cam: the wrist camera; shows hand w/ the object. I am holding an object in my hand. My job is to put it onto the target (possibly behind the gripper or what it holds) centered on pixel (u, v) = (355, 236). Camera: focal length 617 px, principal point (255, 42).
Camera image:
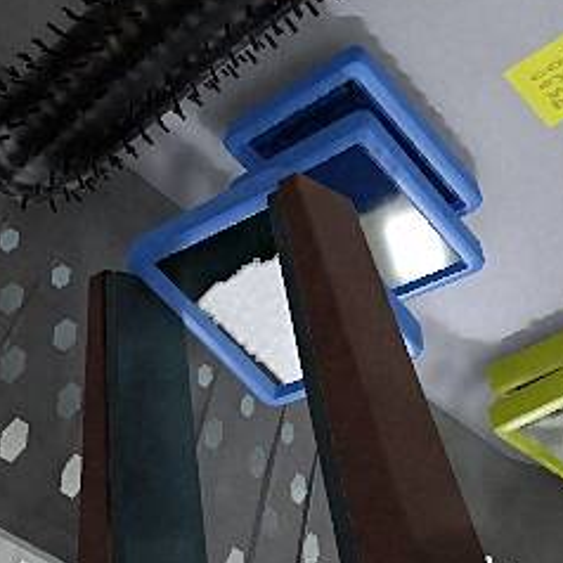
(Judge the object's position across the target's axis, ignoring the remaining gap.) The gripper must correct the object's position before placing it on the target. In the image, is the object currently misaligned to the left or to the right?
To the left
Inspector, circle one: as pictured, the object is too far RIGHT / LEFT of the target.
Left
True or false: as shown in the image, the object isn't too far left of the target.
False
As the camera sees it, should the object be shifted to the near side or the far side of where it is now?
the far side
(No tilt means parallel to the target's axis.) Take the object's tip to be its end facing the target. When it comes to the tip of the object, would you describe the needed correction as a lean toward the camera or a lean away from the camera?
Toward
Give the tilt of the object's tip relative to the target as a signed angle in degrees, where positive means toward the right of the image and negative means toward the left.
+2°
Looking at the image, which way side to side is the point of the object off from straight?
Right
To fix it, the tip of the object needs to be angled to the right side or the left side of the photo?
It needs to be angled to the left side.
